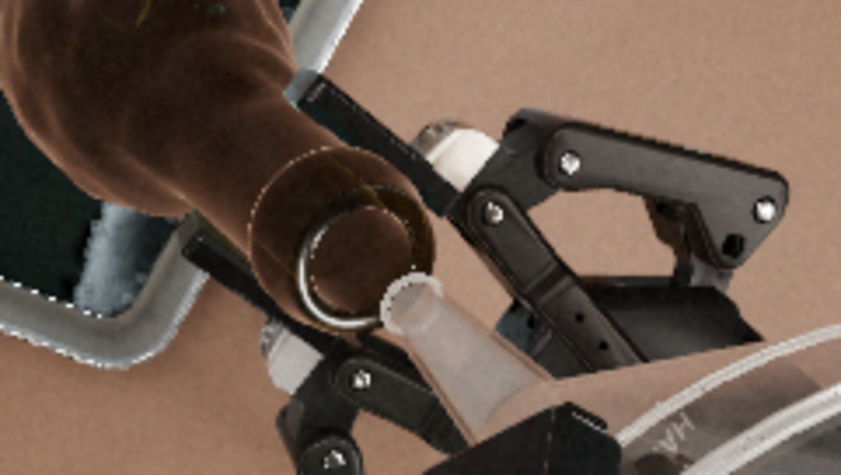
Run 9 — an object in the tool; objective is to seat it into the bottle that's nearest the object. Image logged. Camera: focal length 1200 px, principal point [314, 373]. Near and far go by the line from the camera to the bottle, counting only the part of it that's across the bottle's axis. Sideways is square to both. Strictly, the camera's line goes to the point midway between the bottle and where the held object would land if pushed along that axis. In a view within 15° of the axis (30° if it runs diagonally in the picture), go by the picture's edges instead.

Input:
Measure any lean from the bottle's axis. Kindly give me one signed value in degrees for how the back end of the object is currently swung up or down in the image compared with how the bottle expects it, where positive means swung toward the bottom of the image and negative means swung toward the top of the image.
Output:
+2.5°
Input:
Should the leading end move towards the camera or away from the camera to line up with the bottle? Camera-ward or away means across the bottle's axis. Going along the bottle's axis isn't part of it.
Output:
towards
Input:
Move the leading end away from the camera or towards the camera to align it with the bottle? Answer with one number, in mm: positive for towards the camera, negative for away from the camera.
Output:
11.2
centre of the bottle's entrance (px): [364, 262]
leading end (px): [410, 302]
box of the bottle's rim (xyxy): [311, 208, 416, 314]
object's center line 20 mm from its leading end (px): [459, 355]
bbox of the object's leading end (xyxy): [378, 271, 442, 333]
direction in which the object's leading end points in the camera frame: [-0.34, -0.48, 0.81]
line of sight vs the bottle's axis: 32.0 degrees
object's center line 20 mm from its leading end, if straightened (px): [461, 349]
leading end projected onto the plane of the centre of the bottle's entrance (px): [404, 297]
